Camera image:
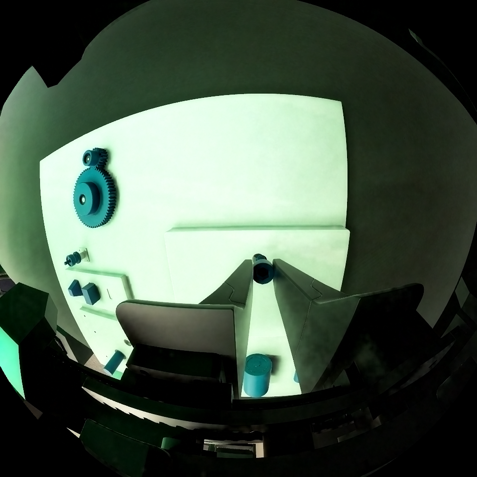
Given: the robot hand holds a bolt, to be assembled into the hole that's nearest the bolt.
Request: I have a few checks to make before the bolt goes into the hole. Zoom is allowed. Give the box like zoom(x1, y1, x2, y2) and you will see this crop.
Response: zoom(210, 220, 310, 320)
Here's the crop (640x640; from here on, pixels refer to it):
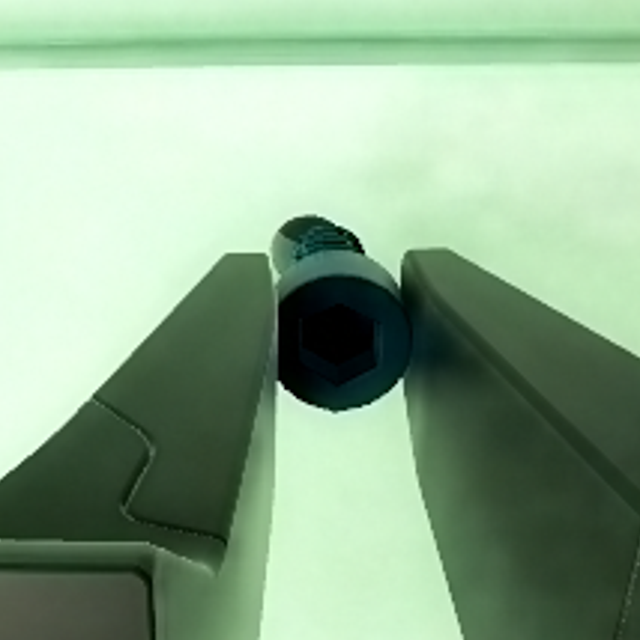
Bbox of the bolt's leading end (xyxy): [289, 222, 366, 295]
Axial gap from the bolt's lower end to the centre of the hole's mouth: 12 mm
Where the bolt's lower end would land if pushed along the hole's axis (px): [323, 220]
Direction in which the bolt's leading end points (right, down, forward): [0.09, -0.16, 0.98]
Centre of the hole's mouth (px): [308, 251]
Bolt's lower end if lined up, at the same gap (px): [311, 292]
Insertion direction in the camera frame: [0.07, -0.27, 0.96]
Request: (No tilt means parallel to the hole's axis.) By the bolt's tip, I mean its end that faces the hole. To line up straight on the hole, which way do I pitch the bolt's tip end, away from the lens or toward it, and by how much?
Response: Toward the lens, 6°
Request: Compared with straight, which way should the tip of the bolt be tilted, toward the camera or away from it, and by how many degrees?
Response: Toward the camera, 6°
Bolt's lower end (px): [328, 259]
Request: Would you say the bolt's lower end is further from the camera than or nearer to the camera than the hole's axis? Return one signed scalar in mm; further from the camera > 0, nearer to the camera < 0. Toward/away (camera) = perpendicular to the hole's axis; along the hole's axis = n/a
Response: -4
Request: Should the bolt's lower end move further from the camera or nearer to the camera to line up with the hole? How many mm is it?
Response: Further, 4 mm
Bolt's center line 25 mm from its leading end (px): [335, 336]
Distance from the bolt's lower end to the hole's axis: 4 mm
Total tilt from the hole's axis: 6 deg
